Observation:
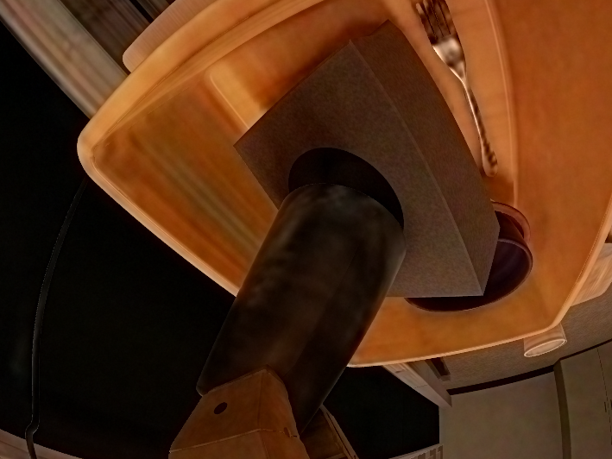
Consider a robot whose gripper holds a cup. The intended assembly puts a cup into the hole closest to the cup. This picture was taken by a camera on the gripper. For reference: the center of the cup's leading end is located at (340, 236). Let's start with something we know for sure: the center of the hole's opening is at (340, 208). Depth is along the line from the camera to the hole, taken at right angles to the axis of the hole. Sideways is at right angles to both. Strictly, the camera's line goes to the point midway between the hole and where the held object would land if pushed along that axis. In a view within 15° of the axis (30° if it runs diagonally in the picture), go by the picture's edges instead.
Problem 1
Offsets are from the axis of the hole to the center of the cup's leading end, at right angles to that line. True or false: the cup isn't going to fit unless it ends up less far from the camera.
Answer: True
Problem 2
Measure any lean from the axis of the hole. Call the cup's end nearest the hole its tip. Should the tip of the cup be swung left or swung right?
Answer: It should be swung right.
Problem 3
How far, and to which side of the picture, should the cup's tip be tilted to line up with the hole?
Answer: 12° to the right
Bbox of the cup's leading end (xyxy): [280, 182, 406, 276]
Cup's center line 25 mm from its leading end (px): (323, 270)
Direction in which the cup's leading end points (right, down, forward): [0.42, -0.71, 0.56]
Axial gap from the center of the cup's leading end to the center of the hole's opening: 10.4 mm
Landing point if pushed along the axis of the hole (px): (349, 225)
